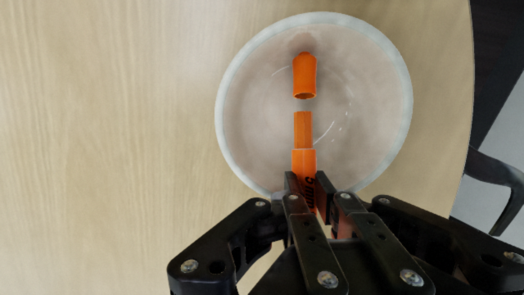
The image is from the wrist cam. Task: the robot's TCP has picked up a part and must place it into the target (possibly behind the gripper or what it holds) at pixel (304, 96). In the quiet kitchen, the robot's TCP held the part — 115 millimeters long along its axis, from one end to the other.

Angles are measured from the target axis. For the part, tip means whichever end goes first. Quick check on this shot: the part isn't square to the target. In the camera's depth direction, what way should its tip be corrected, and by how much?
Away from the camera, 5°
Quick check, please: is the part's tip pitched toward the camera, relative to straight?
Yes
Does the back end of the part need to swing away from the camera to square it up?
No
